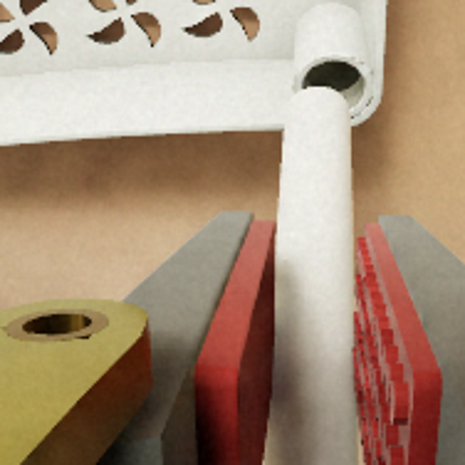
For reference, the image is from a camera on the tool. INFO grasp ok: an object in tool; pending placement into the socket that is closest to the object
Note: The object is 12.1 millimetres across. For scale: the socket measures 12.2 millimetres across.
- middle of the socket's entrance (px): x=333, y=88
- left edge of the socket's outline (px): x=302, y=89
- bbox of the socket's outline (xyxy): [302, 61, 364, 114]
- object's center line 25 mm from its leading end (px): x=315, y=197
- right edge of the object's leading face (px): x=349, y=111
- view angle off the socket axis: 30.4°
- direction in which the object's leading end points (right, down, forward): [0.00, -0.81, 0.59]
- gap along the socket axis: 8.5 mm
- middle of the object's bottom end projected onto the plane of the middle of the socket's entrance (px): x=317, y=89
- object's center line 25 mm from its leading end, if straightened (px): x=319, y=191
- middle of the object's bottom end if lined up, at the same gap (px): x=334, y=110

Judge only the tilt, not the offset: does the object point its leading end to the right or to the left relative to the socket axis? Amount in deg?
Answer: 1.3° right

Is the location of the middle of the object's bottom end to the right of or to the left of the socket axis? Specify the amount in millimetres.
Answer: 3.2 mm left

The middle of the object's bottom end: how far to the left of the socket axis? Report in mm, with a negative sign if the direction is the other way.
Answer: 3.2

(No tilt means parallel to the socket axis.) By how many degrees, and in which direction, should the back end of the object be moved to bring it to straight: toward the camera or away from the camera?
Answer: 2.9°, toward the camera
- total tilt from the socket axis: 3.2°
